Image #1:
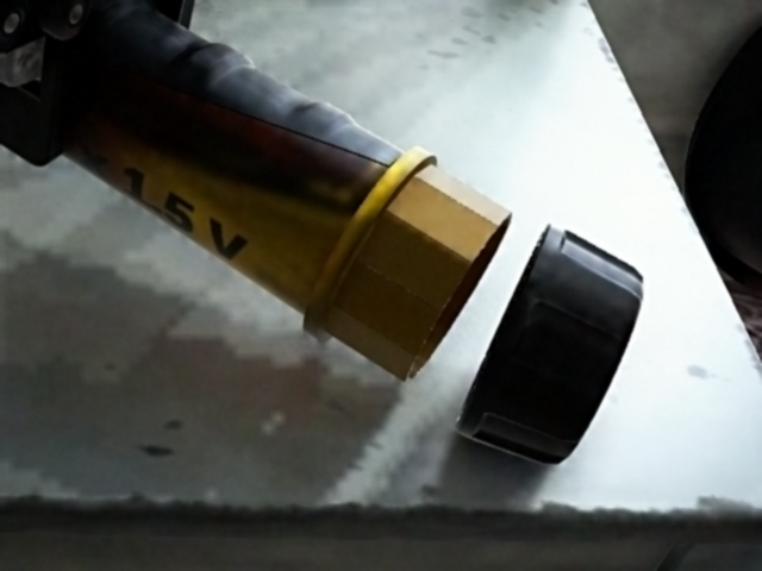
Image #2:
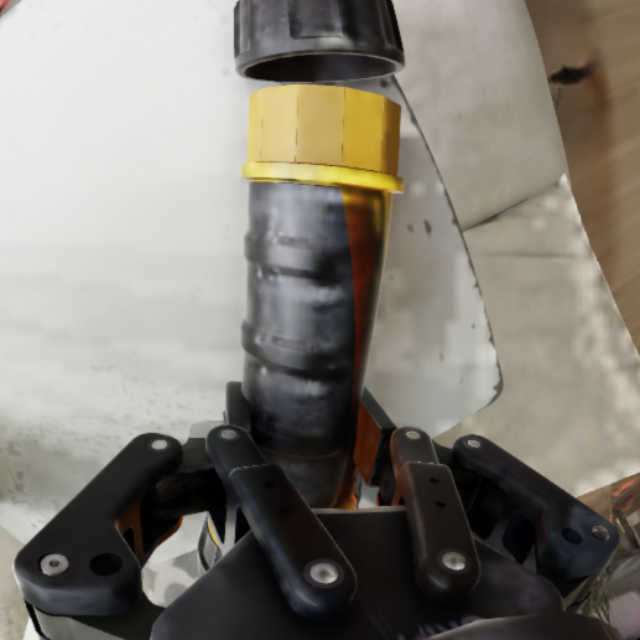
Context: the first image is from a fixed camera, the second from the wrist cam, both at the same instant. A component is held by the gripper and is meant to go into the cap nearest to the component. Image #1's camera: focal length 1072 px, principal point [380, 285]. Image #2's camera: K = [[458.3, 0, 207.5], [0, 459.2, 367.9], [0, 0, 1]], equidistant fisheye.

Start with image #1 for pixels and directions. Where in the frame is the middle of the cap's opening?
[500, 325]
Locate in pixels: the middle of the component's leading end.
[459, 300]
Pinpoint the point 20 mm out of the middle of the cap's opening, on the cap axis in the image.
[420, 289]
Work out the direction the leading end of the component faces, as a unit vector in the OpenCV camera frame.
[0.84, 0.52, -0.15]
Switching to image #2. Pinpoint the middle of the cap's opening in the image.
[320, 69]
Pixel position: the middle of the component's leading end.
[325, 102]
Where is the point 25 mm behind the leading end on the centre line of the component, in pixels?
[321, 180]
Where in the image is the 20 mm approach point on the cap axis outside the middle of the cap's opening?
[325, 131]
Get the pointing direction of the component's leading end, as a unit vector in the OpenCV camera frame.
[0.03, -0.92, -0.38]
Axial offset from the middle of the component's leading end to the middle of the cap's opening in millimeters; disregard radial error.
10.9 mm
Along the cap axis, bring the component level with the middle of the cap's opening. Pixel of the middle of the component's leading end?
[322, 68]
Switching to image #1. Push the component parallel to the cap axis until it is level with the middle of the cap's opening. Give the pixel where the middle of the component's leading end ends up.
[503, 319]
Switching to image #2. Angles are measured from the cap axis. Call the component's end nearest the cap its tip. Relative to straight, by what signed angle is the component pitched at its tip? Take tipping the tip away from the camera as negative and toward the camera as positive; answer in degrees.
-5°
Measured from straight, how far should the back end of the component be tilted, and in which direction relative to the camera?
5°, away from the camera
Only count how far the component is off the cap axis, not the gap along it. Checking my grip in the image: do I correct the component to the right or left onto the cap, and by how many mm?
Left, 0.7 mm
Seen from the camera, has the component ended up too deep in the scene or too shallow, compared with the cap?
Too shallow
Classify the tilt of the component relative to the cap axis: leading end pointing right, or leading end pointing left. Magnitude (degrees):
6° right
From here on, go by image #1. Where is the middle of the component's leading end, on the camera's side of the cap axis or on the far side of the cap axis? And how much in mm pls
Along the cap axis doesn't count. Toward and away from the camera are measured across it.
1.5 mm to the camera's side
